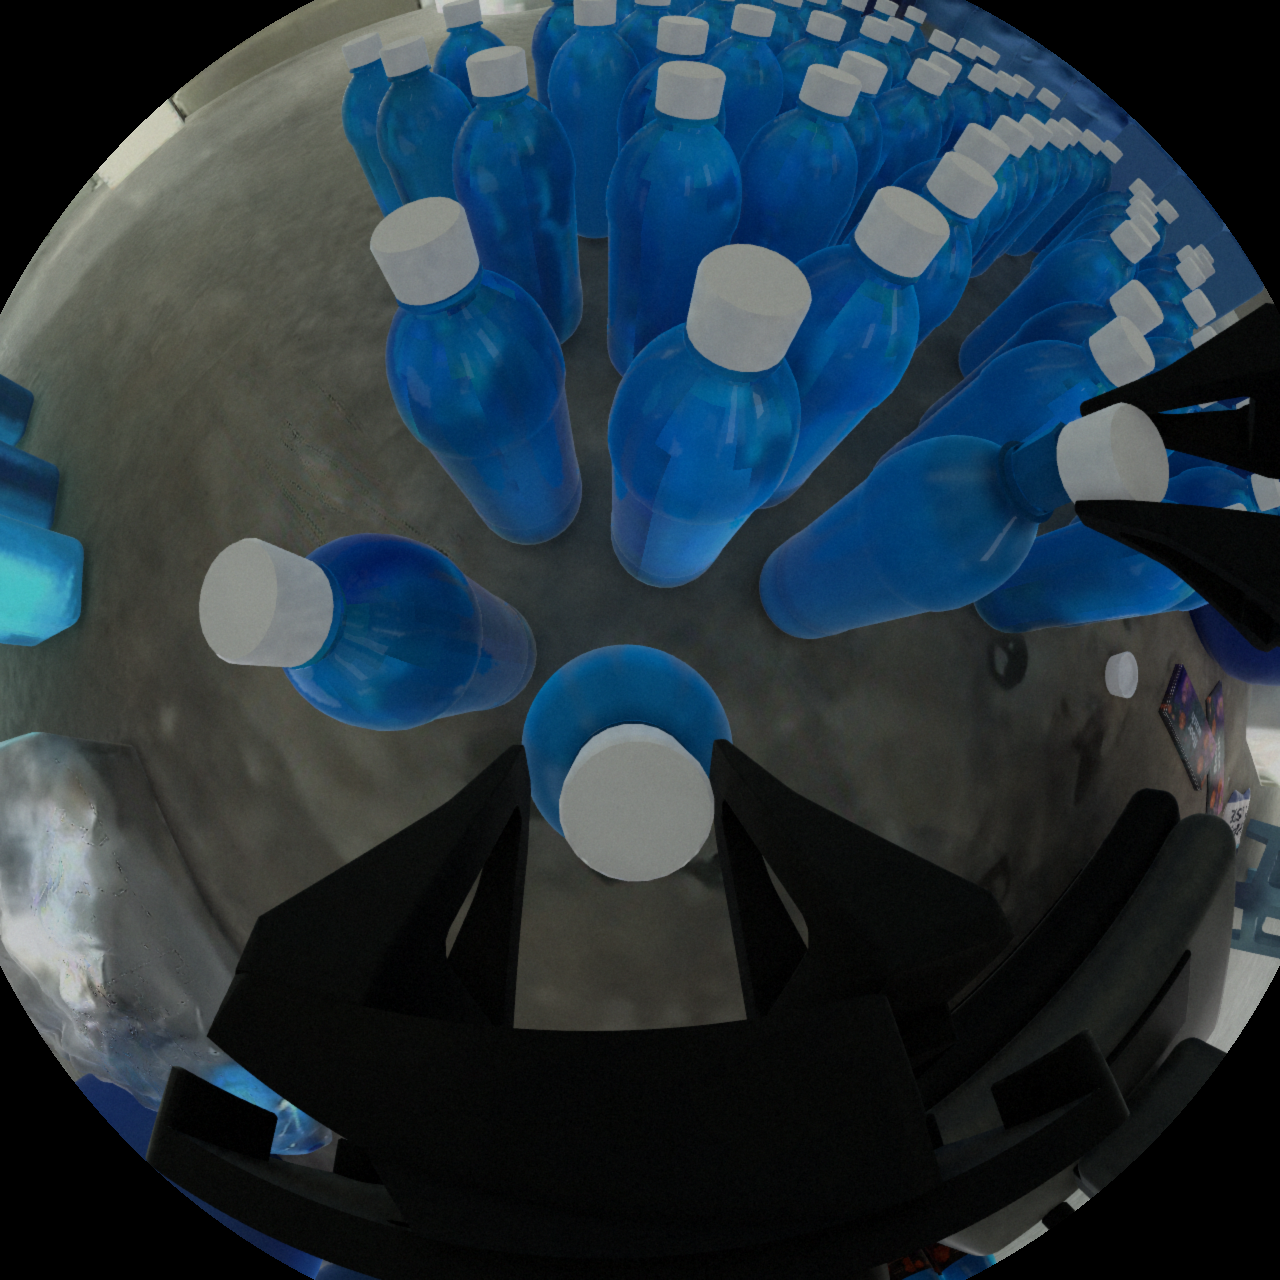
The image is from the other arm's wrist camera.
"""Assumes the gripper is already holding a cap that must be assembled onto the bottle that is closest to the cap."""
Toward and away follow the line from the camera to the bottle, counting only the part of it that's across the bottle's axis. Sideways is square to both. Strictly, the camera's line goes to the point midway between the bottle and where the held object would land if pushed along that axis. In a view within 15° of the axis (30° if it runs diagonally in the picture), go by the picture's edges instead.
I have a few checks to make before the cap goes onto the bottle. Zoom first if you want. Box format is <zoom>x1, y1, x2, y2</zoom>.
<zoom>1020, 390, 1240, 610</zoom>
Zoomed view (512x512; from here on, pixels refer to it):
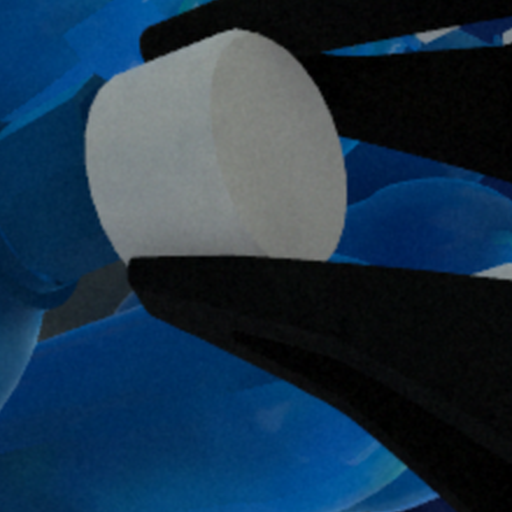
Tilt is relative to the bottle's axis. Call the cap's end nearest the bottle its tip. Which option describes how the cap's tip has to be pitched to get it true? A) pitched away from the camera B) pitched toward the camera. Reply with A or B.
B
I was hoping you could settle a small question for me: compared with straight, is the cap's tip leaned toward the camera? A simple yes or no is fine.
No
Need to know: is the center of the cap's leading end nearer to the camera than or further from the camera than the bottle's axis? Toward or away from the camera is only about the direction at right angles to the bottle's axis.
Nearer
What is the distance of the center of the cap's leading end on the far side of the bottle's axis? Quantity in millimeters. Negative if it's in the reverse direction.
-5.4
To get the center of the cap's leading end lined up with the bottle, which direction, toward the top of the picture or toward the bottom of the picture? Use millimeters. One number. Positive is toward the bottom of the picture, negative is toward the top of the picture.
-5.2
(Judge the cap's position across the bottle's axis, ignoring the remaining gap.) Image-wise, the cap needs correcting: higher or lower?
Higher
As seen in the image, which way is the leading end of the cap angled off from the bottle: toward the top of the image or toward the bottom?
top
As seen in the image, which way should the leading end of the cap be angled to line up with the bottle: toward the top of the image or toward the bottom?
bottom
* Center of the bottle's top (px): [128, 156]
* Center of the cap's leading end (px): [163, 181]
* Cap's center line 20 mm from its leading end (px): [261, 156]
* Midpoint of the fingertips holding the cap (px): [143, 170]
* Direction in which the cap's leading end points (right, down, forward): [0.13, -0.12, 0.98]
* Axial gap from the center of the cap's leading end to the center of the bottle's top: 7.0 mm
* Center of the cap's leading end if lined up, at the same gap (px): [162, 139]
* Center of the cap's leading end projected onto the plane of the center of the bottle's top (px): [128, 198]
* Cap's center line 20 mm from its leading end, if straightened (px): [270, 131]
